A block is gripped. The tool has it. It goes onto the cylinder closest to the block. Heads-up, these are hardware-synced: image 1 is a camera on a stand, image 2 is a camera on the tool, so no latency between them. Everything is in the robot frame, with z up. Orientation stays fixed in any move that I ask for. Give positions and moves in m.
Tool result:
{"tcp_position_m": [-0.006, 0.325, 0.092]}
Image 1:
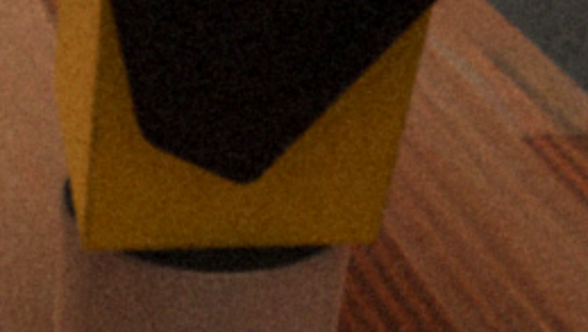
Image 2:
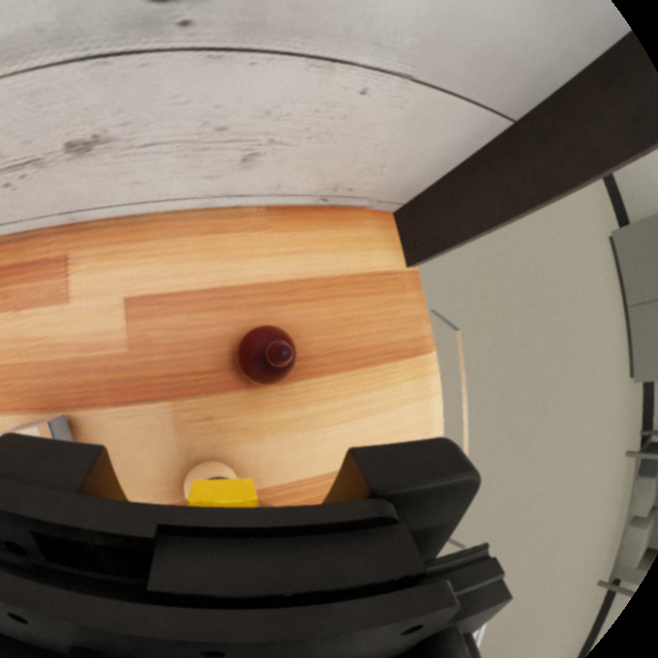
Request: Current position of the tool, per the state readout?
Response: [-0.006, 0.325, 0.092]
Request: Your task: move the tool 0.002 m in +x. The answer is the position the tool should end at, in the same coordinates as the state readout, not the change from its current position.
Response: [-0.004, 0.325, 0.092]
